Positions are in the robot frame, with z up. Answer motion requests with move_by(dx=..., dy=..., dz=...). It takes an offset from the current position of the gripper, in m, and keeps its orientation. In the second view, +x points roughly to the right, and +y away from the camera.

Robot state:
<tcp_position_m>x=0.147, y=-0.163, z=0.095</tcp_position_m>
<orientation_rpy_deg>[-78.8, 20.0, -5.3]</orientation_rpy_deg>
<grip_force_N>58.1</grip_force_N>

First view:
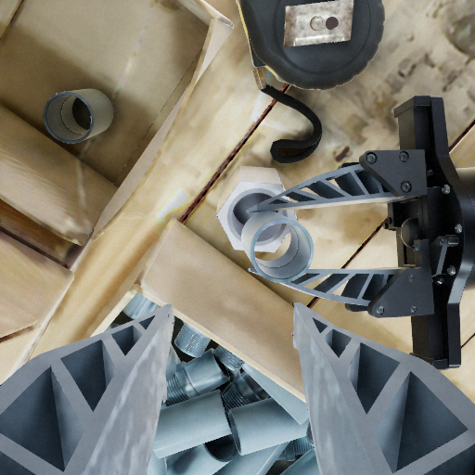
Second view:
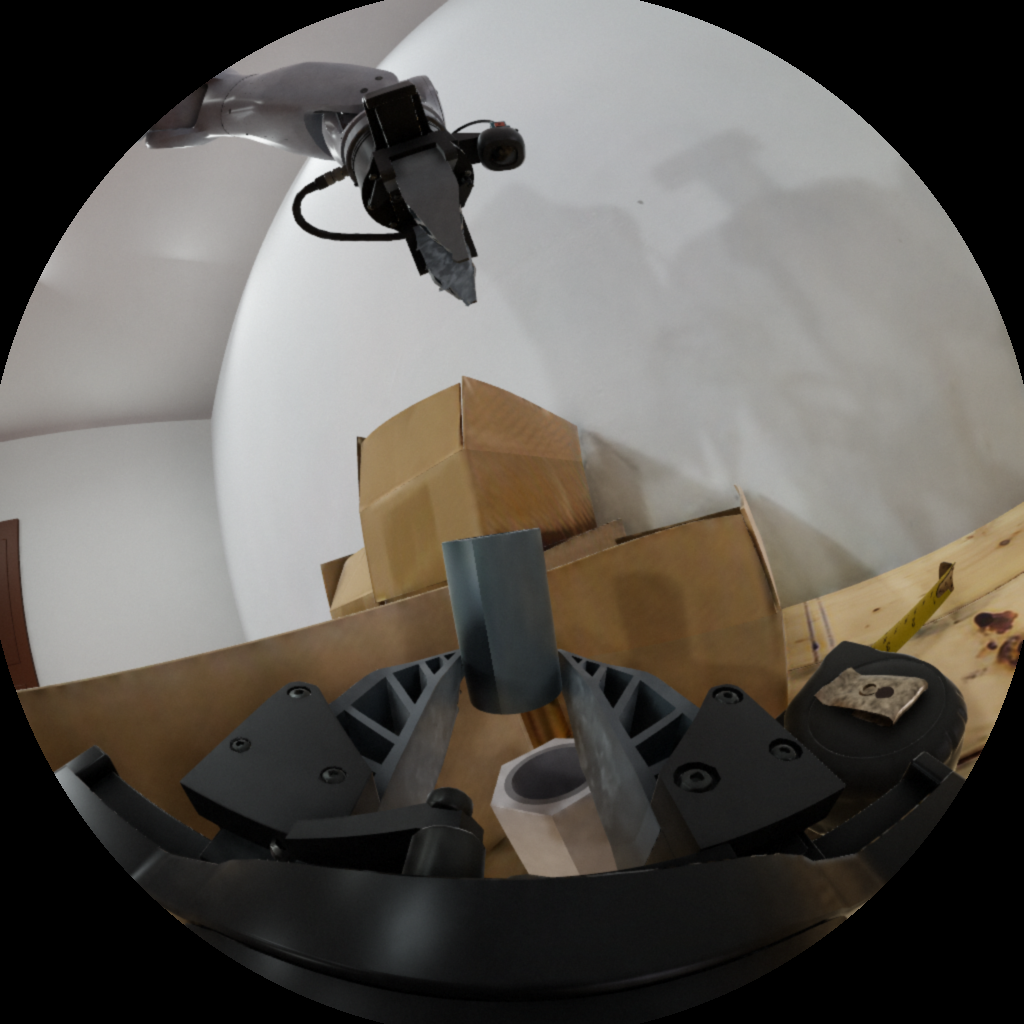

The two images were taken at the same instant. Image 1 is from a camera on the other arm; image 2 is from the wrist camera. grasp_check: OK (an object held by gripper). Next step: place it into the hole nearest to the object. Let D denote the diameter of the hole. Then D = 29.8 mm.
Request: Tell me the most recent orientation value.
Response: [-78.8, 20.0, -5.3]
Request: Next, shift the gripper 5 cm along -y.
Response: move_by(dx=0.000, dy=-0.050, dz=0.000)
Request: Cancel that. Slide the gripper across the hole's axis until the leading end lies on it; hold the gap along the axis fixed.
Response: move_by(dx=0.002, dy=0.004, dz=0.000)
